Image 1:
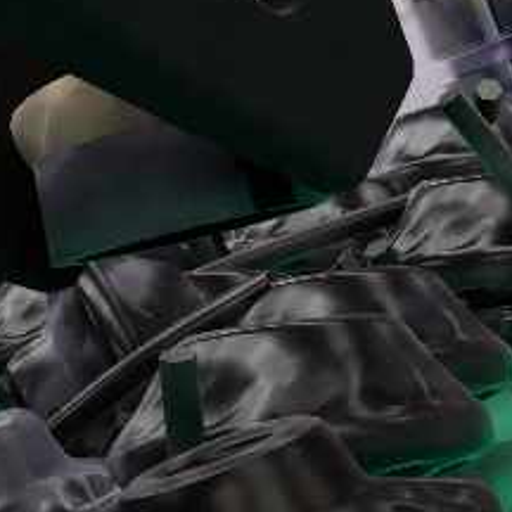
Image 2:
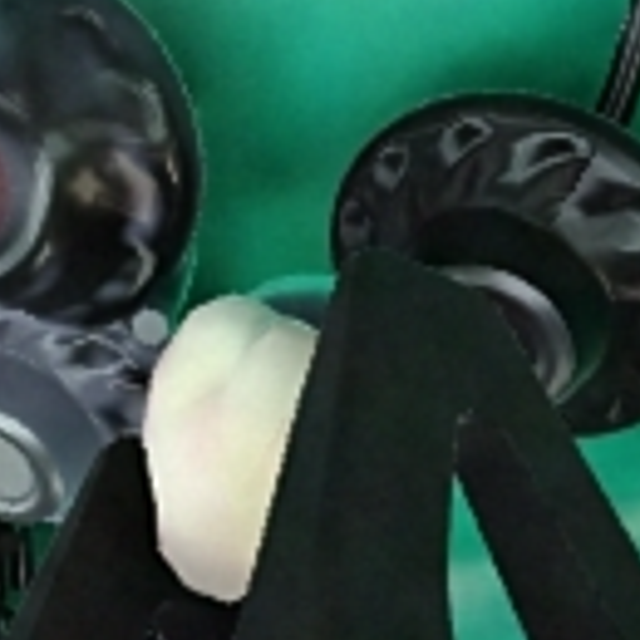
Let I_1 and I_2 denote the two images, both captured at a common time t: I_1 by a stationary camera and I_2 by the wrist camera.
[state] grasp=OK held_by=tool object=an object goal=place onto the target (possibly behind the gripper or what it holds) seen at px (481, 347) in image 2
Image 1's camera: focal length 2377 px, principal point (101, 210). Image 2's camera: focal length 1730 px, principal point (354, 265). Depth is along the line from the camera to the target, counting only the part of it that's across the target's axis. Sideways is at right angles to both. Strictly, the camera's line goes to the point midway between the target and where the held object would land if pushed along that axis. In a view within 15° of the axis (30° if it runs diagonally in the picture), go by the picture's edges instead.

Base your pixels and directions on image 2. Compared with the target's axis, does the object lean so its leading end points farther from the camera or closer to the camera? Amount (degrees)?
5° farther

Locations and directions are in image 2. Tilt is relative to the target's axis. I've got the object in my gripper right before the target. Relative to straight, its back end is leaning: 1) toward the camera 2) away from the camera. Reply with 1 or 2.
1

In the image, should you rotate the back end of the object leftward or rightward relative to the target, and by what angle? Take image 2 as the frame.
Rightward, 7°

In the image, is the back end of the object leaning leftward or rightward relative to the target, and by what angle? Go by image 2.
Leftward, 7°

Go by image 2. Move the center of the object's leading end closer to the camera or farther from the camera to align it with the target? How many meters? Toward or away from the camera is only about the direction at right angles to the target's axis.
0.0013 m farther

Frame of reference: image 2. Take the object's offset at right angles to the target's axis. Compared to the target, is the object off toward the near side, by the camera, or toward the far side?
Toward the near side, 1.3 mm.

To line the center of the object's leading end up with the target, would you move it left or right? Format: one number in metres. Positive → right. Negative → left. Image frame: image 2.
+0.0087
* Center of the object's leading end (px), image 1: (192, 233)
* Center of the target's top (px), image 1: (216, 450)
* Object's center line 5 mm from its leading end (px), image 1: (179, 177)
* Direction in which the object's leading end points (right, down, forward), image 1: [0.23, 0.97, -0.06]
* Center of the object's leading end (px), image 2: (339, 403)
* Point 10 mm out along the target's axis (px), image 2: (446, 411)
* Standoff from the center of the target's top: 0.0173 m
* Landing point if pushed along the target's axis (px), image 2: (407, 292)
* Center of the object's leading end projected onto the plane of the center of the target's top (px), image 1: (266, 420)

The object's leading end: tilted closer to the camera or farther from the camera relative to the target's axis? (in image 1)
Closer

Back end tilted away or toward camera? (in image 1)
away

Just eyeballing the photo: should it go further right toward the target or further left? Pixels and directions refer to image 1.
It should go further left.
